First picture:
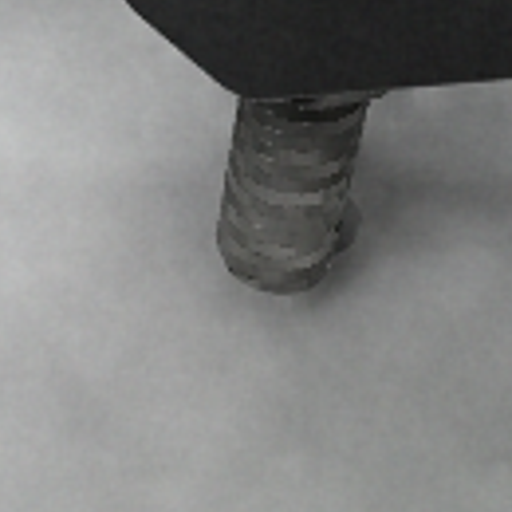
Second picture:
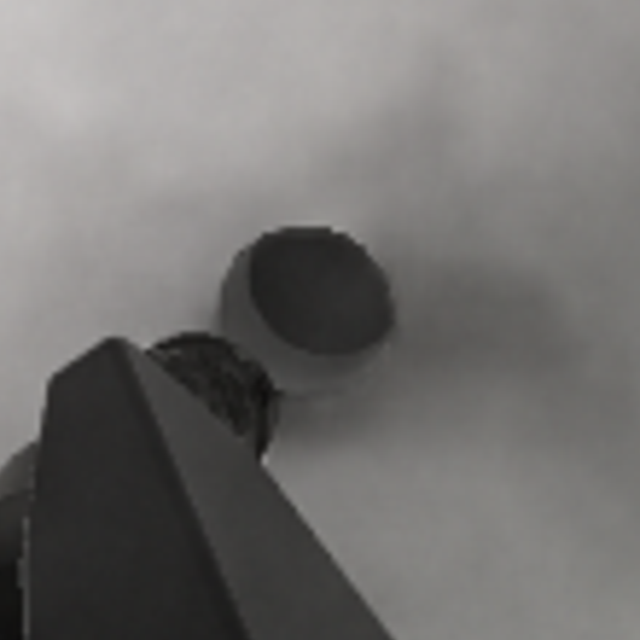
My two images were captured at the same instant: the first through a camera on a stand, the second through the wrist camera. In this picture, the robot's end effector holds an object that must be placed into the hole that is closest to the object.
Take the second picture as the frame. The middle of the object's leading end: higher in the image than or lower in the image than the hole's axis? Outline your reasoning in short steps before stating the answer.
Leading end at (201, 404), hole at (305, 310)
Gap along the axis ≈ 2.2 mm
Pushed straight in, it lands at (208, 394)
Its miss has a component of 88.2 px toward the bottom of the picture
Scale that way ≈ 18.77 px/mm
Offset = 88.2 / 18.77 = 4.7 mm
Answer: Lower
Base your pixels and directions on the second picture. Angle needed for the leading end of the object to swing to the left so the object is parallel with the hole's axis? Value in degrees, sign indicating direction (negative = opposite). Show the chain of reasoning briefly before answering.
Leading end at (201, 404)
10 mm back along its center line: (158, 472)
If it were straight, that would be at (168, 450)
The difference has a component of 10.0 px to the left
At about 19.98 px/mm, that's 10.0 / 19.98 = 0.5 mm
Its back end leans asin(0.5 / 10) = 3° that way, so its leading end points to the right
Answer: 3
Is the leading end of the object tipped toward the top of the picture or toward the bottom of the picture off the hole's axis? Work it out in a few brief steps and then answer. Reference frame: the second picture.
Leading end at (201, 404)
10 mm back along its center line: (158, 472)
If it were straight, that would be at (168, 450)
The difference has a component of 22.4 px toward the bottom of the picture
At about 19.7 px/mm, that's 22.4 / 19.7 = 1.1 mm
Its back end leans asin(1.1 / 10) = 6° that way, so its leading end points toward the top of the picture
Answer: Up
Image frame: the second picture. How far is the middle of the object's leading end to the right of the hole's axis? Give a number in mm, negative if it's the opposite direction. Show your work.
Leading end at (201, 404), hole at (305, 310)
Gap along the axis ≈ 2.2 mm
Pushed straight in, it lands at (208, 394)
Its miss has a component of 96.0 px to the left
Scale that way ≈ 19.06 px/mm
Offset = 96.0 / 19.06 = 5.0 mm
Answer: -5.0
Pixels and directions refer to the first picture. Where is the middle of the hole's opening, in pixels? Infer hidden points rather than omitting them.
(299, 214)
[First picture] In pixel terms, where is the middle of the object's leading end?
(273, 249)
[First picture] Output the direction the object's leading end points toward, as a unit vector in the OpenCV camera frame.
[-0.04, 0.66, 0.75]
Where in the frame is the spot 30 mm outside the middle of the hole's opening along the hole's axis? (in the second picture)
(211, 451)
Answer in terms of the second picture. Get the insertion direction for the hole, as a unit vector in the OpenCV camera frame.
[0.22, -0.15, 0.96]
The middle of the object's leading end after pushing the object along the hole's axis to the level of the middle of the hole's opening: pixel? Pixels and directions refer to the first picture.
(270, 272)
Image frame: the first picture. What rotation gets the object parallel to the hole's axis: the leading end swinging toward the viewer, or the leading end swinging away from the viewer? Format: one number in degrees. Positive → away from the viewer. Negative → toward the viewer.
-7
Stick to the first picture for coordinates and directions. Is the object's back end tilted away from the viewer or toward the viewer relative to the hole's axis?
Toward
